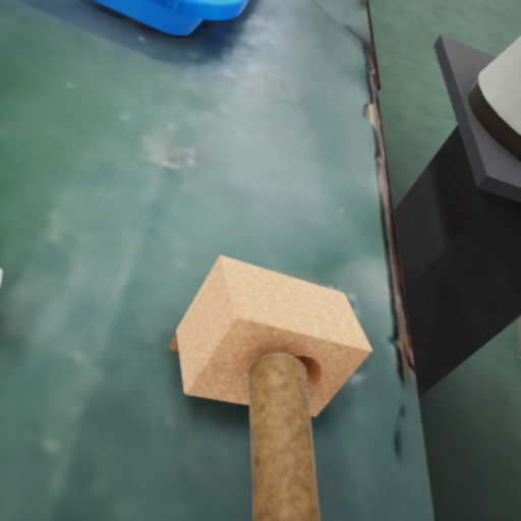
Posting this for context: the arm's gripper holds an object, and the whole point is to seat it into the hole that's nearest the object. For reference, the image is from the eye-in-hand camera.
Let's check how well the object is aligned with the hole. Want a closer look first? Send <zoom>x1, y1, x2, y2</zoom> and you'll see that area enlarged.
<zoom>170, 211, 480, 521</zoom>
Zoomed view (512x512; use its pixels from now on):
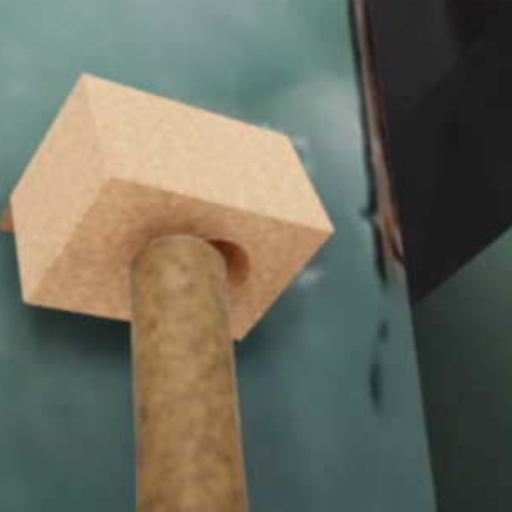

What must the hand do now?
Swing the object's rear end 10° right and 3° farther from the camera, pivoting on its leading end. Move the object 4 mm right and 12 mm farther from the camera. Then push it straight in.
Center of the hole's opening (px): (201, 275)
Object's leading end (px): (176, 258)
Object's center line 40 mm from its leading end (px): (189, 446)
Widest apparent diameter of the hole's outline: 103 px
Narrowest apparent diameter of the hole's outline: 64 px
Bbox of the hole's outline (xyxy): [151, 239, 250, 308]
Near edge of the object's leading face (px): (168, 231)
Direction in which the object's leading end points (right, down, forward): [-0.03, -0.61, 0.79]
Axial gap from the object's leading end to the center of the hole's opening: 3 mm
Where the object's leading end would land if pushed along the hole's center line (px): (172, 245)
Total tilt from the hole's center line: 10°
